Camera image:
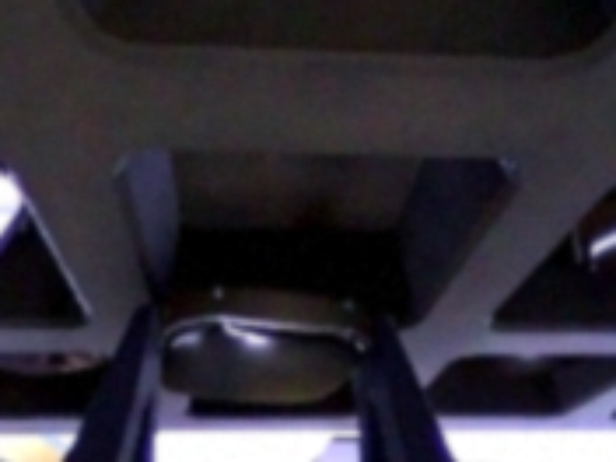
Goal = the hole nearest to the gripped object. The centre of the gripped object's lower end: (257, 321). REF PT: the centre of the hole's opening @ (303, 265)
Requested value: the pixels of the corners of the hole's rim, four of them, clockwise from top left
(108, 149), (538, 161), (414, 331), (159, 328)

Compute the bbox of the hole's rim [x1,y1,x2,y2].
[108, 149, 538, 331]

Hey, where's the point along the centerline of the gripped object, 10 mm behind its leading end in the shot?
(256, 364)

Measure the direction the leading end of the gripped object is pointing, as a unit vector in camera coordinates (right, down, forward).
[0.02, -0.91, 0.41]

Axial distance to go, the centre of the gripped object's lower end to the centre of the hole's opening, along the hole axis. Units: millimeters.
2.8 mm

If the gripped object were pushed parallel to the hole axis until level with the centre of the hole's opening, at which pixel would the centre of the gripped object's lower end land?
(257, 309)

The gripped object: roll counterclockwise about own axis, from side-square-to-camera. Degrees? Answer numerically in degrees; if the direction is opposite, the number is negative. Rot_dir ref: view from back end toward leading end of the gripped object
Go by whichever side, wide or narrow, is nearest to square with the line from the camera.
-10

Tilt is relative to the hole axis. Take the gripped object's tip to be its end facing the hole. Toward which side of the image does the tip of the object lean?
Right

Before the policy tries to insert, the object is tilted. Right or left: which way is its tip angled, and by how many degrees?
Right, 2 degrees

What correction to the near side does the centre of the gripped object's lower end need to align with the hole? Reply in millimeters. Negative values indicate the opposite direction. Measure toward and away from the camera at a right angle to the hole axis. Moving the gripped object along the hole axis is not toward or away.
20.1

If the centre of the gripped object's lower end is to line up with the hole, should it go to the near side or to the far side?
near side
